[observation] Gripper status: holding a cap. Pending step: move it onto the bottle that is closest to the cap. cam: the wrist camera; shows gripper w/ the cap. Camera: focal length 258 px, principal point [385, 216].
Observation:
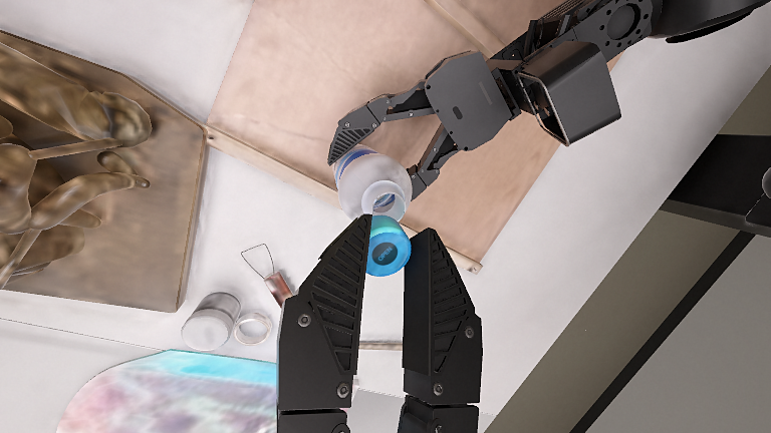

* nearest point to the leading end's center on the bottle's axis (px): [400, 224]
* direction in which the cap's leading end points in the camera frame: [-0.25, -0.38, 0.89]
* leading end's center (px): [377, 239]
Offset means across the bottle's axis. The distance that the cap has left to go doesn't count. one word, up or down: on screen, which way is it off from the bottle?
down
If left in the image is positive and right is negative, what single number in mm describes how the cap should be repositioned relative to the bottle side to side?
-14 mm
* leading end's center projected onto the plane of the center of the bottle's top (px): [369, 221]
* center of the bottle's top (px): [388, 208]
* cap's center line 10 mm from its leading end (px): [381, 247]
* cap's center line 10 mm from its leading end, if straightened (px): [381, 246]
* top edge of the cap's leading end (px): [377, 214]
